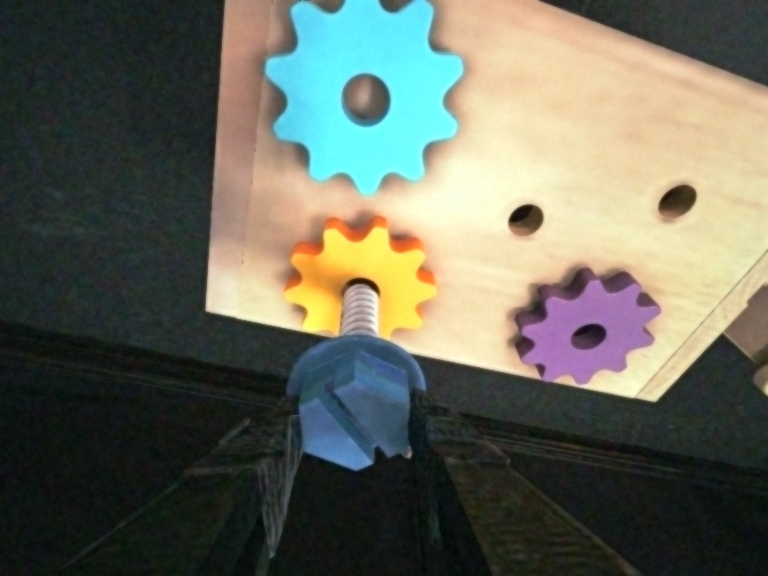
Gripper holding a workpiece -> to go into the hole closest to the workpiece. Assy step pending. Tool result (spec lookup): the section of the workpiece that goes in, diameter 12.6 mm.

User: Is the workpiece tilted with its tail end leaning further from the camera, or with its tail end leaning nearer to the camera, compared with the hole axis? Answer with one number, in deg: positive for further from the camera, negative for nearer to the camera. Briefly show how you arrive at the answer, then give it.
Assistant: If it were straight, the workpiece would be seen about 35° from end-on
It's seen about 30° from end-on
Its tail end leans 35 - 30 = 5° nearer to the camera, so its leading end points further from the camera
Answer: -5

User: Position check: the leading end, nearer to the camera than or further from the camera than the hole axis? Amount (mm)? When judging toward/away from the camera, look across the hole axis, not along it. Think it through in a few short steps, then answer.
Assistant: Leading end at (359,297), hole at (360,294)
Gap along the axis ≈ 2.2 mm
Pushed straight in, it lands at (359,293)
Its miss has a component of 0.3 px nearer to the camera
Scale that way ≈ 2.34 px/mm
Offset = 0.3 / 2.34 = 0.1 mm
Answer: 0.1 mm nearer
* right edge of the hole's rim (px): (379,294)
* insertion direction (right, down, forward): [-0.02, -0.56, 0.83]
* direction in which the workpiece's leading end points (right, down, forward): [-0.03, -0.48, 0.88]
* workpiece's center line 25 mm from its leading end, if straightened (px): (356,345)
